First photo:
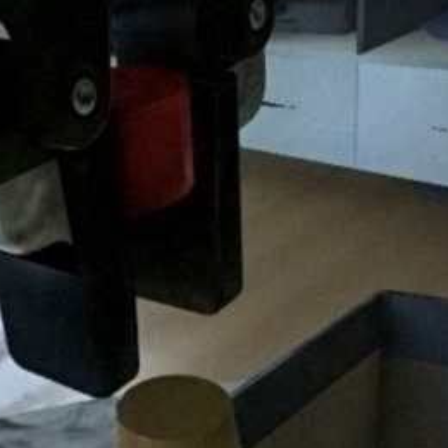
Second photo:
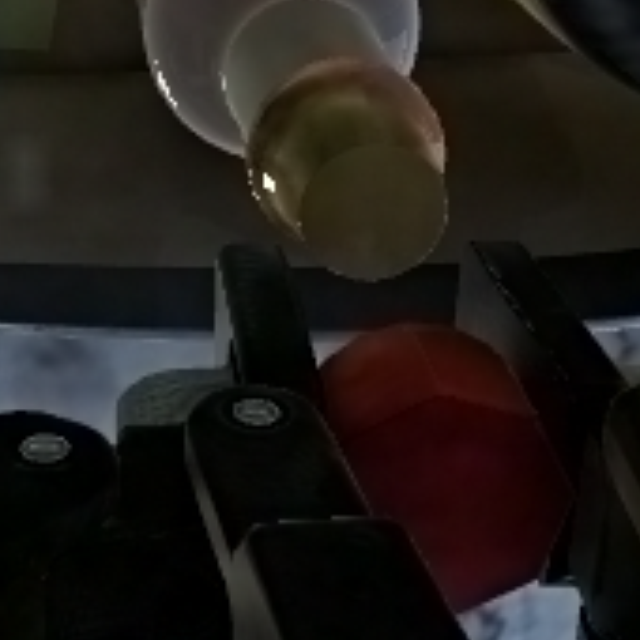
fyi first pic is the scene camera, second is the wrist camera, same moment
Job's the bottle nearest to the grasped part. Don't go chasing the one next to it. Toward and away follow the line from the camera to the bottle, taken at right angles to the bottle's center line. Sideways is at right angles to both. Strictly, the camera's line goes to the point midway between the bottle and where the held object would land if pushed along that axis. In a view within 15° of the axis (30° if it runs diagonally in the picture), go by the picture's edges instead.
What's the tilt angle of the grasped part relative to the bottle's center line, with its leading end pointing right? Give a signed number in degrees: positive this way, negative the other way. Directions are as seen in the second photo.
0
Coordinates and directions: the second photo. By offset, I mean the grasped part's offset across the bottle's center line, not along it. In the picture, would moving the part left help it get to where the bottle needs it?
No
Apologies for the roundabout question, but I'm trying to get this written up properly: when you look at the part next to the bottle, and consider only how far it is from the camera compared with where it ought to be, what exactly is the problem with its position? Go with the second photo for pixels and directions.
It's too far from the camera
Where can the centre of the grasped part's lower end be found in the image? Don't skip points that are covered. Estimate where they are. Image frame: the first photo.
(112, 187)
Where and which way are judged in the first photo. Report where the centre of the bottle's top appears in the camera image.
(172, 405)
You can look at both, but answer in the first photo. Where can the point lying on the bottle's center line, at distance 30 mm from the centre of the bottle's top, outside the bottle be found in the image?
(156, 231)
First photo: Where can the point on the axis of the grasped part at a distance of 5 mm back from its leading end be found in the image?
(108, 155)
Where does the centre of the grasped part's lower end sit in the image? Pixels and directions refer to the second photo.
(409, 428)
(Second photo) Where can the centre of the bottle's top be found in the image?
(373, 212)
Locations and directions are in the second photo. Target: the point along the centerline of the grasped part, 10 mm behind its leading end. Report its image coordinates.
(432, 482)
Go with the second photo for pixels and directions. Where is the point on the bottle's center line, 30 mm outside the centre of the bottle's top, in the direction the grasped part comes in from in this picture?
(430, 325)
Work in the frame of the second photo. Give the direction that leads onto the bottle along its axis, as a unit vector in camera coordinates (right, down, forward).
[-0.01, -0.34, 0.94]
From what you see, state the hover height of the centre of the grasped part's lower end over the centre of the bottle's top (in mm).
34
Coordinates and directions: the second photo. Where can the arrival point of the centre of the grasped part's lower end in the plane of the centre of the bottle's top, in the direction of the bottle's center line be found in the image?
(349, 282)
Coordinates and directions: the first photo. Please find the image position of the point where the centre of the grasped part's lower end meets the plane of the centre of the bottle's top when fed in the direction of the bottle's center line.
(134, 381)
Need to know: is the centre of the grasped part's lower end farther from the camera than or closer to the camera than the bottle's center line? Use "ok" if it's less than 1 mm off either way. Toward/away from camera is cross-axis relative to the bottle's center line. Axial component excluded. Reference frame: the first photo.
Farther
